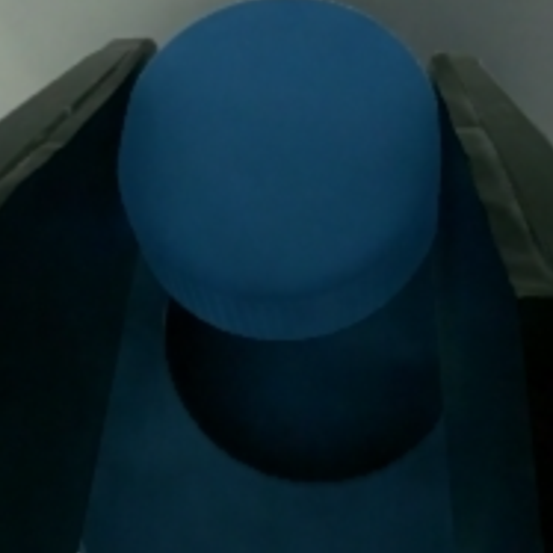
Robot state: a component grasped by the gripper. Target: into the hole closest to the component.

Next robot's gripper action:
Swing the component's tail end 8° right, pivoting on its leading end. Shift the component 6 mm right and 5 mm to the near side. Then guide it straight in.
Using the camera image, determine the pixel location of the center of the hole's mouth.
(318, 316)
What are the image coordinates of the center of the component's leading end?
(288, 182)
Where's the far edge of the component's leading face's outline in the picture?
(320, 46)
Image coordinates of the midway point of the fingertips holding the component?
(290, 27)
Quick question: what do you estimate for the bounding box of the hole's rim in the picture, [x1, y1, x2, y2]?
[163, 170, 469, 482]
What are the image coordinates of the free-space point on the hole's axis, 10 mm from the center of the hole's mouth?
(325, 292)
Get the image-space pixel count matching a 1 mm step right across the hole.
8.4
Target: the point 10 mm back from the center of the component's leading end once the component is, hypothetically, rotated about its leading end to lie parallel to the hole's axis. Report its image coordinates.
(294, 146)
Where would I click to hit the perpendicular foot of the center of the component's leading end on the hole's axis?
(338, 245)
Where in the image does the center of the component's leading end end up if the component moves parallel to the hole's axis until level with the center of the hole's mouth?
(275, 260)
